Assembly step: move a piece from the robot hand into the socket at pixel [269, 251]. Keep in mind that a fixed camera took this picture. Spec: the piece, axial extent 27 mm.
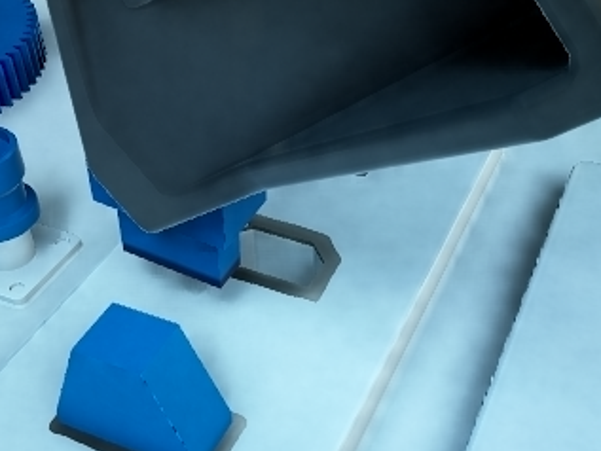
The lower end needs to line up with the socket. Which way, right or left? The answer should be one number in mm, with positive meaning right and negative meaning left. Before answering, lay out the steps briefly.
Lower end at (185, 253), socket at (269, 251)
Gap along the axis ≈ 8.5 mm
Pushed straight in, it lands at (191, 293)
Its miss has a component of 81.7 px left
Scale that way ≈ 6.35 px/mm
Offset = 81.7 / 6.35 = 12.9 mm
Answer: 12.9
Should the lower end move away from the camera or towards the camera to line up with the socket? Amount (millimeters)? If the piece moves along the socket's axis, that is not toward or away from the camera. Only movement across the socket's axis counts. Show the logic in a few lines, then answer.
Lower end at (185, 253), socket at (269, 251)
Gap along the axis ≈ 8.5 mm
Pushed straight in, it lands at (191, 293)
Its miss has a component of 33.0 px towards the camera
Scale that way ≈ 4.3 px/mm
Offset = 33.0 / 4.3 = 7.7 mm
Answer: 7.7 mm away
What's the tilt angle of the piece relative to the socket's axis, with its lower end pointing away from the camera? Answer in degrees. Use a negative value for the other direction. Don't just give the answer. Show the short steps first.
If it were straight, the piece would be seen about 48° from end-on
It's seen about 46° from end-on
Its rear end leans 48 - 46 = 2° towards the camera, so its lower end points away from the camera
Answer: 2
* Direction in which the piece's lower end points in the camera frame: [-0.08, 0.71, 0.70]
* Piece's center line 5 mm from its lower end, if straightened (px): (181, 227)
